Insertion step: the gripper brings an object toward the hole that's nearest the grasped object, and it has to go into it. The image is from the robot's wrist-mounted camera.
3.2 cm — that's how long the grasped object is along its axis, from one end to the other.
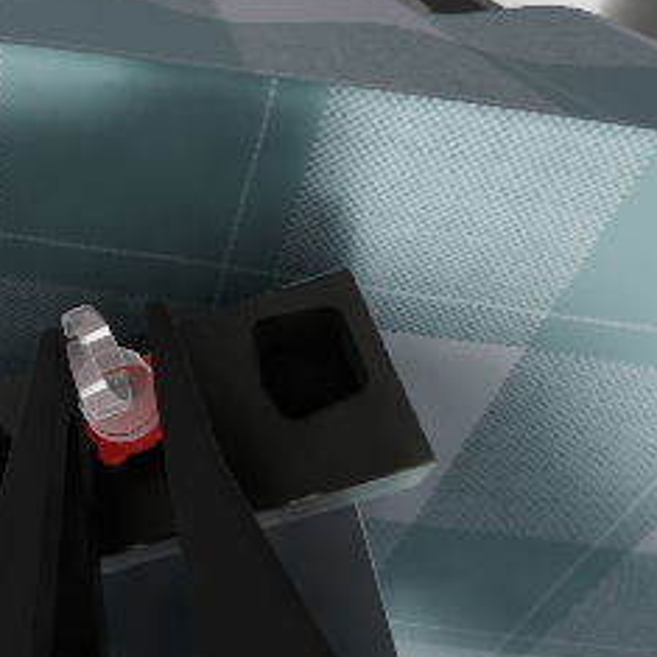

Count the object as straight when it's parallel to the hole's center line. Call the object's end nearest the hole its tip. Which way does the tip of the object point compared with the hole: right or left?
Right

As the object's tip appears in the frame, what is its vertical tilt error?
Tip tilted down
